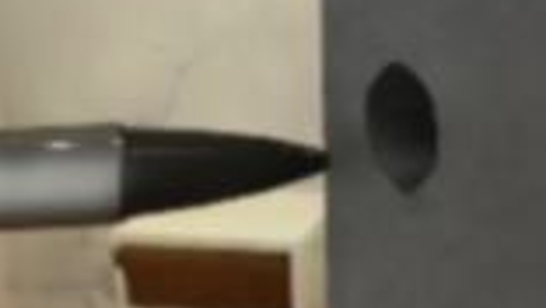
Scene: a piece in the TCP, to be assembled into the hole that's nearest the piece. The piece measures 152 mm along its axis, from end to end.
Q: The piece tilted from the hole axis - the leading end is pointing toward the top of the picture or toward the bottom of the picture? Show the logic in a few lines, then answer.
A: Leading end at (328, 160)
20 mm back along its center line: (106, 172)
If it were straight, that would be at (119, 196)
The difference has a component of 26.2 px toward the top of the picture
At about 11.46 px/mm, that's 26.2 / 11.46 = 2.3 mm
Its rear end leans asin(2.3 / 20) = 7° that way, so its leading end points toward the bottom of the picture
Final answer: down

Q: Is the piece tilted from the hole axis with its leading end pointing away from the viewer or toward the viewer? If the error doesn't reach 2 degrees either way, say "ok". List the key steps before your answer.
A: If it were straight, the piece would be seen about 61° from end-on
It's seen about 74° from end-on
Its rear end leans 74 - 61 = 13° away from the viewer, so its leading end points toward the viewer
Final answer: toward

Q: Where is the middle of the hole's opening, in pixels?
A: (400, 128)

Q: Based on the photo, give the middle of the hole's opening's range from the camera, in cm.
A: 10.3 cm

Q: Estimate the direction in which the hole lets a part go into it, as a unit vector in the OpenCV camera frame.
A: [0.96, -0.16, 0.25]

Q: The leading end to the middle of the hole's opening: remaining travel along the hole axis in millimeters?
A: 8.7 mm

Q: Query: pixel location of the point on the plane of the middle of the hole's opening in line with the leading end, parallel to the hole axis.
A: (412, 146)
